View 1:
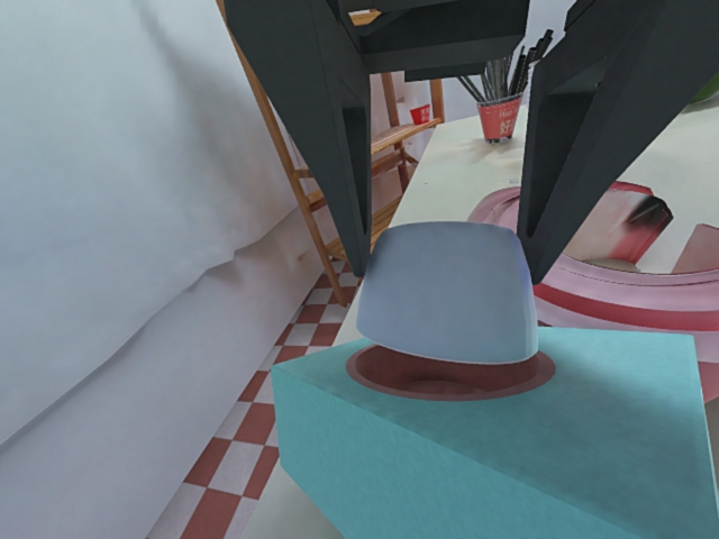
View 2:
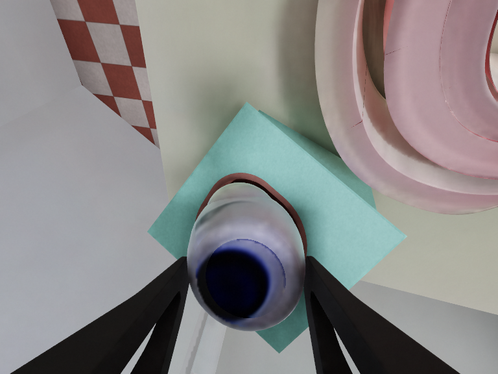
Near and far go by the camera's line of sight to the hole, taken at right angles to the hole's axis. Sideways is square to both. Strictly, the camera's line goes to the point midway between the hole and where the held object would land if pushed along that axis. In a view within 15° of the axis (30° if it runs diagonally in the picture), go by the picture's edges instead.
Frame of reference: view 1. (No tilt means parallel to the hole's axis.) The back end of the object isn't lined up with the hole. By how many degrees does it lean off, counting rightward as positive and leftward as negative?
+10°

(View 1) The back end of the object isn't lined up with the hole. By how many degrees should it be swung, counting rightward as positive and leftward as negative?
-10°

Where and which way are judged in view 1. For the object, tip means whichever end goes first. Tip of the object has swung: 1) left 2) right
1
